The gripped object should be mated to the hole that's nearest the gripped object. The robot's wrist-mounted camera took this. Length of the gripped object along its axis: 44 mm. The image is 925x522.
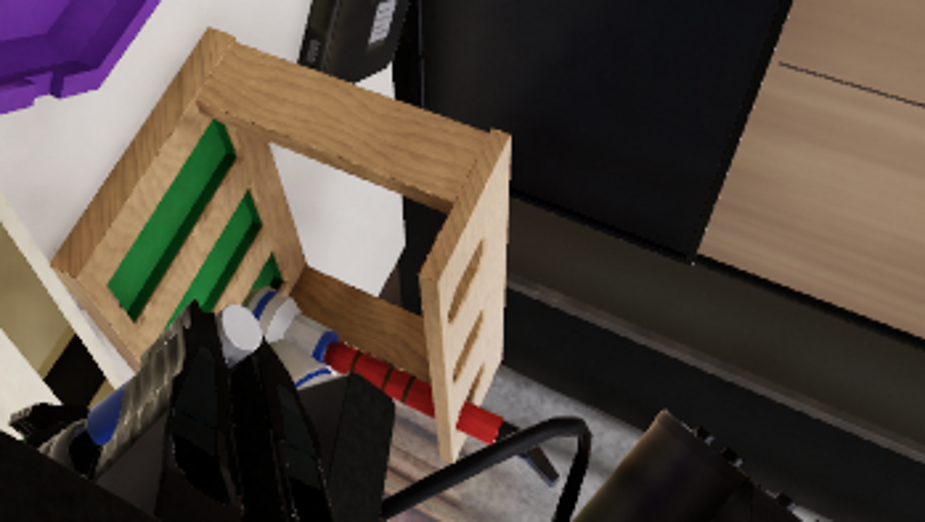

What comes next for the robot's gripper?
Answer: Swing the gripped object's back end 10.4° left and 9.4° down in the image, pivoting on its leading end. Move the gripped object 2.3 mm right and 1.9 mm down in the image. Then push it straight in.
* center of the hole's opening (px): [94, 451]
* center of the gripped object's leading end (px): [103, 427]
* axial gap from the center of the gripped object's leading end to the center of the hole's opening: 10.0 mm
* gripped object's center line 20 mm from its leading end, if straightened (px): [144, 399]
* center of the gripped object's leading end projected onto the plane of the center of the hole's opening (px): [84, 440]
